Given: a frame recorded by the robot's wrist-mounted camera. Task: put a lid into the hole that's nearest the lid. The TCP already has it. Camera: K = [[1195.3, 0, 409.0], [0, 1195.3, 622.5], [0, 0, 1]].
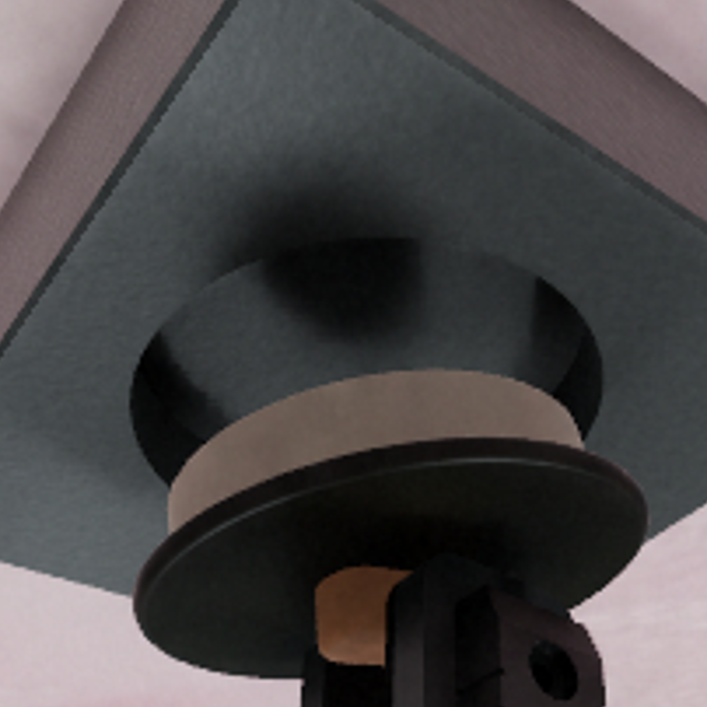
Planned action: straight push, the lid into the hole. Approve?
No. Swing the lid's rear end 6° to the left and 9° nearer to the camera, pivoting on its leading end. Move the lid 7.0 mm further from the camera. Then push it straight in.
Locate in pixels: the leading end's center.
[375, 484]
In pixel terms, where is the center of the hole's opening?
[369, 417]
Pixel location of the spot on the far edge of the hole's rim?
[382, 544]
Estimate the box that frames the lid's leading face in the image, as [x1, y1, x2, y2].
[166, 366, 578, 573]
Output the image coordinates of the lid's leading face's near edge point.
[368, 371]
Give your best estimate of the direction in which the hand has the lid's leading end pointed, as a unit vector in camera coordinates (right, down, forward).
[-0.19, -0.92, 0.35]
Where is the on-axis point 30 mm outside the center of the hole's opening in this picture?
[389, 617]
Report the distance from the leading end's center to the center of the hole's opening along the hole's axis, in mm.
15.8 mm
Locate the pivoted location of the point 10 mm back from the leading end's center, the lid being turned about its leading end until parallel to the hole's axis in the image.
[382, 556]
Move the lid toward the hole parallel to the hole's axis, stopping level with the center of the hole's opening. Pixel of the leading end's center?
[365, 382]
